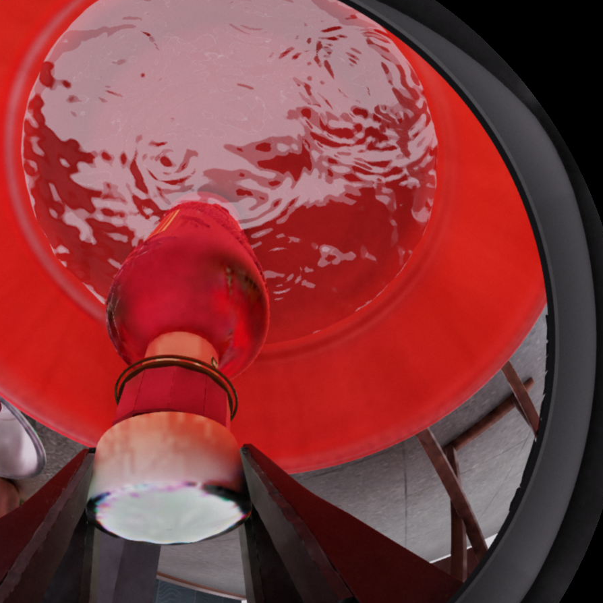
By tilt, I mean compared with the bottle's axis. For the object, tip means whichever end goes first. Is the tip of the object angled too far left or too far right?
Too far left

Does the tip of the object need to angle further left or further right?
Further right

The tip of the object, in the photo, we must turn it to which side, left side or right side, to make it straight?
right

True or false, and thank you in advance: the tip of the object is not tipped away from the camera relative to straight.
False

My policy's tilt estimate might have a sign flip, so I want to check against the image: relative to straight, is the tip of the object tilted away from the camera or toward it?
The tip is tilted away from the camera.
